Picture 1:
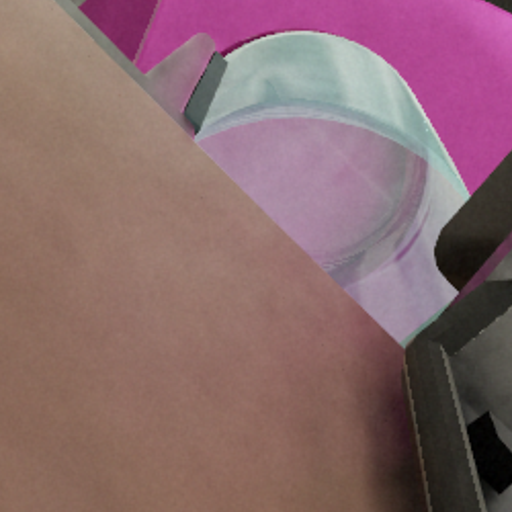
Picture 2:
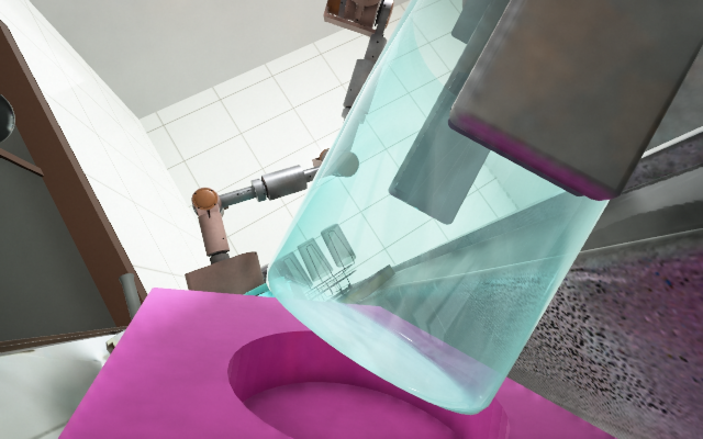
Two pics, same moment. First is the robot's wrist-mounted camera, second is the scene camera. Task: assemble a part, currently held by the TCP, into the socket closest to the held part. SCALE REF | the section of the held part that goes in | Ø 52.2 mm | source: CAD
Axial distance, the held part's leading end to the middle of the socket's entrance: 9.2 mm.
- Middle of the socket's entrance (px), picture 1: (298, 164)
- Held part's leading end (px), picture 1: (302, 151)
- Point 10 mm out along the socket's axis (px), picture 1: (308, 166)
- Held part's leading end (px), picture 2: (367, 336)
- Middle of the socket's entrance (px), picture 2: (365, 375)
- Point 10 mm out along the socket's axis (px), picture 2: (373, 329)
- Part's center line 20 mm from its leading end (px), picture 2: (412, 254)
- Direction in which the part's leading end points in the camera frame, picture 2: [-0.50, 0.86, -0.08]
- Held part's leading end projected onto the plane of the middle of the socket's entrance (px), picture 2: (359, 379)
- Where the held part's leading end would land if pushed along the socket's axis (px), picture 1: (293, 149)

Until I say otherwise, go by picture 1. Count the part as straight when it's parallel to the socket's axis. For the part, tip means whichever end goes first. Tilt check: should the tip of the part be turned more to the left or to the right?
left

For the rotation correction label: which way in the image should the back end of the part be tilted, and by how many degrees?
Right, 12°

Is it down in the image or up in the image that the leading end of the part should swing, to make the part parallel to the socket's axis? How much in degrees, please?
15 degrees down

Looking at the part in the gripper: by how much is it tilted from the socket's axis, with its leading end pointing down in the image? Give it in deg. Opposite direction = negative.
-15

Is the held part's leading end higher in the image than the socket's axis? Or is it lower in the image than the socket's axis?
Higher

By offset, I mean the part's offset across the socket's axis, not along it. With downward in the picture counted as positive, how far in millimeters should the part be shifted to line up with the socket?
+3 mm
